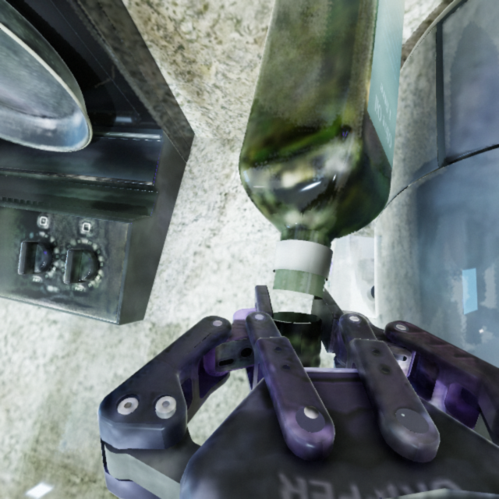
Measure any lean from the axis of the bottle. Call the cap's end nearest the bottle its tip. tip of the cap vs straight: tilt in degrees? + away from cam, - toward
-13°
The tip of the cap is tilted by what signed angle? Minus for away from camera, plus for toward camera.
+13°
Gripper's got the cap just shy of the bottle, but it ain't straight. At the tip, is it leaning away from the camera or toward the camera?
Toward
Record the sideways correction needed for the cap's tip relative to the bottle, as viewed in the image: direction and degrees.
Right, 7°
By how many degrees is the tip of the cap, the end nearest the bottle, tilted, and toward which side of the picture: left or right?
7° to the left
